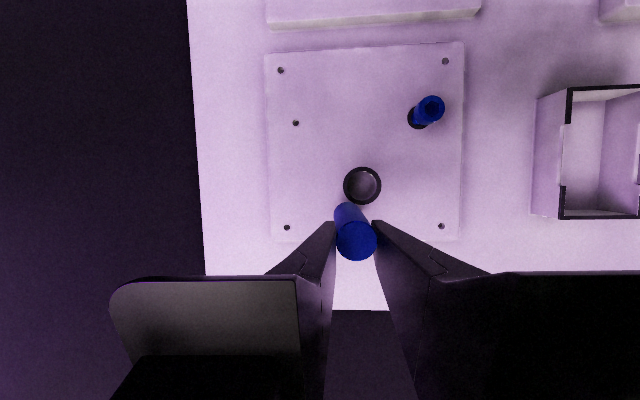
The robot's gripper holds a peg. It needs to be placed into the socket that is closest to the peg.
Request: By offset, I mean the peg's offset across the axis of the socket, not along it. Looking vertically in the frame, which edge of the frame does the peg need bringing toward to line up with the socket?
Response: The top edge
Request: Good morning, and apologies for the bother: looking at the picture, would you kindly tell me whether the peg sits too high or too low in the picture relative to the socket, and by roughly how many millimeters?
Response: Too low, by 17 mm
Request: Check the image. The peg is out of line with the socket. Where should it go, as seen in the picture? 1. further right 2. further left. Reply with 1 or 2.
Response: 1
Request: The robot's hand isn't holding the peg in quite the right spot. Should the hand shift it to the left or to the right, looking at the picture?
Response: It should shift it to the right.
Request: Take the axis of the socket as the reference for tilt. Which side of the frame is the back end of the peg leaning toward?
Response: Right
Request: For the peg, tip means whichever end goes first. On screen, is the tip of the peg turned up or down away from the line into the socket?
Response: up
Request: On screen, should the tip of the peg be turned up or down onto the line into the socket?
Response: down
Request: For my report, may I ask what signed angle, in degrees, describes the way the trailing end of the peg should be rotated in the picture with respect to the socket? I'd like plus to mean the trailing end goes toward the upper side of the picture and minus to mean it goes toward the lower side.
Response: +2°
